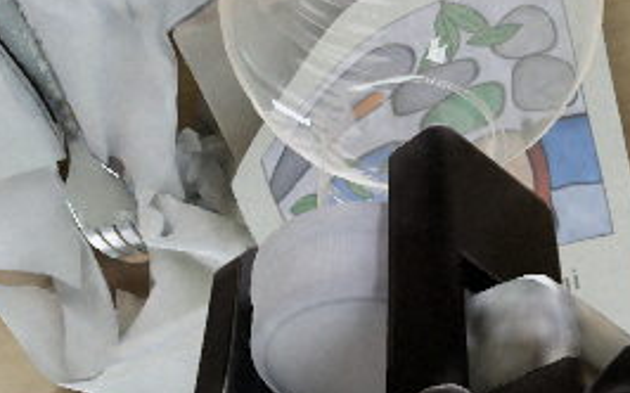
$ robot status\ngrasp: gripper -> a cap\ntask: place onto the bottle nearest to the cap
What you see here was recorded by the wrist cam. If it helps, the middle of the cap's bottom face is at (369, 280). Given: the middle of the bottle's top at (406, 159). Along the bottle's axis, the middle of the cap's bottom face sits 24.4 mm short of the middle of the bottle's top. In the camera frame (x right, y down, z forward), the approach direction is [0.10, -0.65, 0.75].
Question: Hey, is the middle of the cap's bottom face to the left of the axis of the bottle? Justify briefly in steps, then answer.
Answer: Leading end at (369, 280), bottle at (406, 159)
Gap along the axis ≈ 24.4 mm
Pushed straight on, it lands at (375, 143)
Its miss has a component of 32.3 px to the left
Scale that way ≈ 7.26 px/mm
Offset = 32.3 / 7.26 = 4.4 mm
Answer: yes
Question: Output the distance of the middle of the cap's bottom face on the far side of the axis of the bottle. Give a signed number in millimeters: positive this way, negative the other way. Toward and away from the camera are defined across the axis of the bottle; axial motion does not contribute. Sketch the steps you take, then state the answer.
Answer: Leading end at (369, 280), bottle at (406, 159)
Gap along the axis ≈ 24.4 mm
Pushed straight on, it lands at (375, 143)
Its miss has a component of 14.8 px nearer to the camera
Scale that way ≈ 5.26 px/mm
Offset = 14.8 / 5.26 = 2.8 mm
Answer: -2.8
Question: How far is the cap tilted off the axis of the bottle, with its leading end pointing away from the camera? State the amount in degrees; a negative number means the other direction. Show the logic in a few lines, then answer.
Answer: Leading end at (369, 280)
10 mm back along its center line: (368, 349)
If it were straight, that would be at (366, 348)
The difference has a component of 0.7 px further from the camera
At about 5.36 px/mm, that's 0.7 / 5.36 = 0.1 mm
Its rear end leans asin(0.1 / 10) = 1° that way, so its leading end points nearer to the camera
Answer: -1
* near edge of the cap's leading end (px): (369, 199)
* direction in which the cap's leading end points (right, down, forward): [0.08, -0.66, 0.75]
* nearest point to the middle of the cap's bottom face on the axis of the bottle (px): (405, 296)
